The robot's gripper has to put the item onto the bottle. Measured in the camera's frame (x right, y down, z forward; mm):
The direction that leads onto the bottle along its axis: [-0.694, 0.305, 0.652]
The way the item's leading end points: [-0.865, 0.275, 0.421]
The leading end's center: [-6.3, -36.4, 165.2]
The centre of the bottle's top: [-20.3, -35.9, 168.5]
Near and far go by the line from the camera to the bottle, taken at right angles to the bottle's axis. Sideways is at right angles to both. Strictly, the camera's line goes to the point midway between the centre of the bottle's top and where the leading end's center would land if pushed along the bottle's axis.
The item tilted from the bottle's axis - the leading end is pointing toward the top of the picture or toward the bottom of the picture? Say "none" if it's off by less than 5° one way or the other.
up

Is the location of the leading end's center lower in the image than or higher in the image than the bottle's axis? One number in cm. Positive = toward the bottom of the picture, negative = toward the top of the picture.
0.7

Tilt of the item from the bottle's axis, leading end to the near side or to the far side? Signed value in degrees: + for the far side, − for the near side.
-13.5

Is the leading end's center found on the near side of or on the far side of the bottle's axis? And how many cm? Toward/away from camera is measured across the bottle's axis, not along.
far side, 0.4 cm
